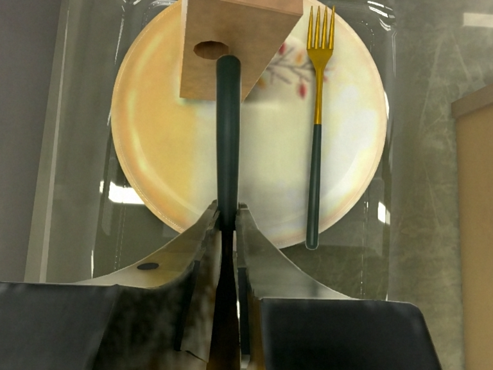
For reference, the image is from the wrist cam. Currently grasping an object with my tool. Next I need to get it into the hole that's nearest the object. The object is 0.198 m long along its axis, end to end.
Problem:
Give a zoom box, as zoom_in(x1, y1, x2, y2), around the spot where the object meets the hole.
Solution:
zoom_in(150, 0, 290, 140)
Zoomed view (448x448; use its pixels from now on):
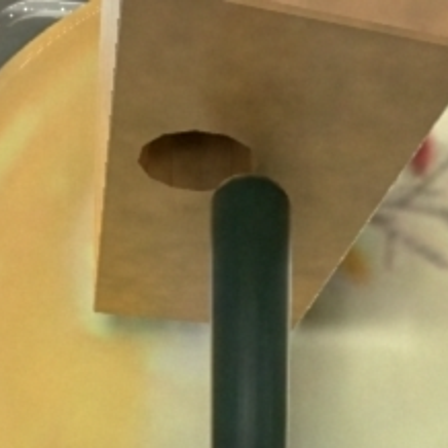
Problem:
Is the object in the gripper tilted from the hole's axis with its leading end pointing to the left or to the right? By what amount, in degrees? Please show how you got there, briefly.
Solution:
Leading end at (251, 184)
30 mm back along its center line: (249, 358)
If it were straight, that would be at (252, 362)
The difference has a component of 3.3 px to the left
At about 6.25 px/mm, that's 3.3 / 6.25 = 0.5 mm
Its tail end leans asin(0.5 / 30) = 1° that way, so its leading end points to the right
Answer: right, 1°
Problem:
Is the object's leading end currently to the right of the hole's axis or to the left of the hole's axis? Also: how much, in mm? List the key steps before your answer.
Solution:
Leading end at (251, 184), hole at (198, 162)
Gap along the axis ≈ 2.3 mm
Pushed straight in, it lands at (251, 170)
Its miss has a component of 52.9 px to the right
Scale that way ≈ 6.17 px/mm
Offset = 52.9 / 6.17 = 8.6 mm
Answer: right, 8.6 mm
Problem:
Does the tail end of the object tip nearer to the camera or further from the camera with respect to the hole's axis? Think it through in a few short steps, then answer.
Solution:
If it were straight, the object would be seen about 60° from end-on
It's seen about 57° from end-on
Its tail end leans 60 - 57 = 3° nearer to the camera, so its leading end points further from the camera
Answer: nearer
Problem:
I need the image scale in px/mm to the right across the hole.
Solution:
6.2
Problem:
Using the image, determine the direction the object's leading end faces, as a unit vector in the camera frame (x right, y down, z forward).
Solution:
[0.00, -0.99, 0.14]
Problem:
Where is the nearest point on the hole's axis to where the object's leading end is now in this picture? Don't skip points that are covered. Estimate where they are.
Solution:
(198, 176)
